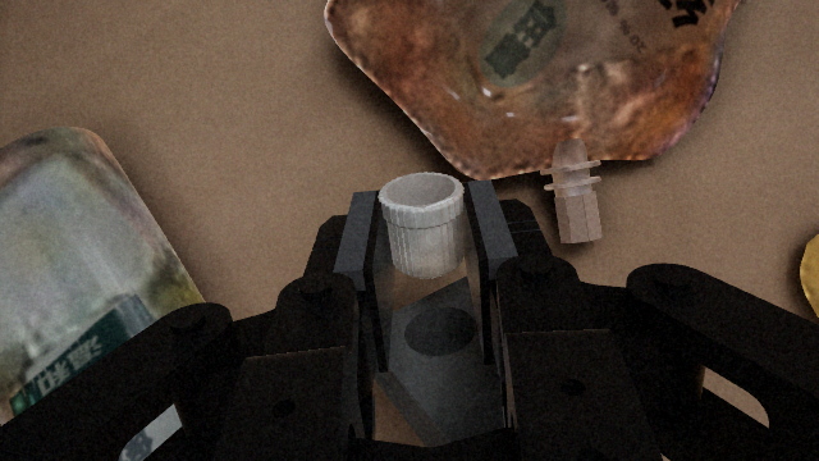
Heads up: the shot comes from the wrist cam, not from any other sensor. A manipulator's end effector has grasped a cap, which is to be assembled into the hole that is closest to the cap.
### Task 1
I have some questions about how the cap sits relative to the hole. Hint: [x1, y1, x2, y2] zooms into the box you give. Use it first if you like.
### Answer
[320, 120, 550, 350]
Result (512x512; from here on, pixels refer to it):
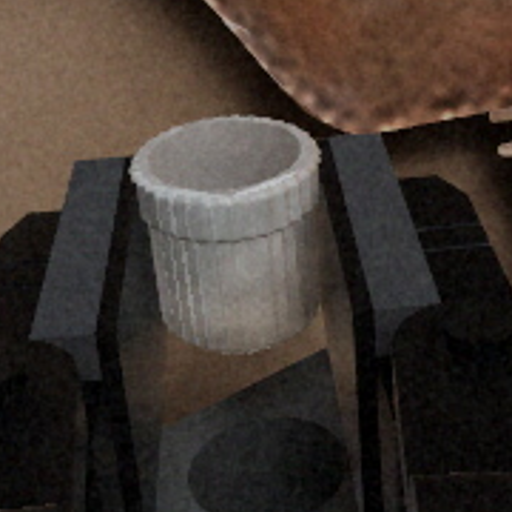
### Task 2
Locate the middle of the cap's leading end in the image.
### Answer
(241, 314)
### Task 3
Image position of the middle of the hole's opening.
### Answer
(266, 468)
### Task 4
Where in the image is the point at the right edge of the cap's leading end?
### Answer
(321, 303)
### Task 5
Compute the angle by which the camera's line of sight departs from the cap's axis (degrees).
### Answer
57
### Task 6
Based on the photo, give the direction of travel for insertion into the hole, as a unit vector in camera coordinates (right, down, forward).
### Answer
[0.17, 0.85, 0.50]
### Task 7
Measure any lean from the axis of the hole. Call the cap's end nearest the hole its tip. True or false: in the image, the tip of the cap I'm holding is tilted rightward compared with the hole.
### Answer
False
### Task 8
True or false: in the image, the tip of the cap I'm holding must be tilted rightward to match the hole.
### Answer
True
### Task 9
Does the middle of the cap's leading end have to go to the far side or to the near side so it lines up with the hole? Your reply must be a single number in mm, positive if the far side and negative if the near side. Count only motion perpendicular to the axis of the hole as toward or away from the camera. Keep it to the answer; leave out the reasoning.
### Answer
-2
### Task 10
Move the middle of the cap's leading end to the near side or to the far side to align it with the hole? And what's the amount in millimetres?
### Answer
2 mm to the near side
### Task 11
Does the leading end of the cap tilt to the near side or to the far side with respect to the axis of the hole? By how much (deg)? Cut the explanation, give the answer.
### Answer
1° to the near side
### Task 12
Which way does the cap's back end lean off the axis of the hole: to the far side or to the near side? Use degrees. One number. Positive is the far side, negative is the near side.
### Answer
1
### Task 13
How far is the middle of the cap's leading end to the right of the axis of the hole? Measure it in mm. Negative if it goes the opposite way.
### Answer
0
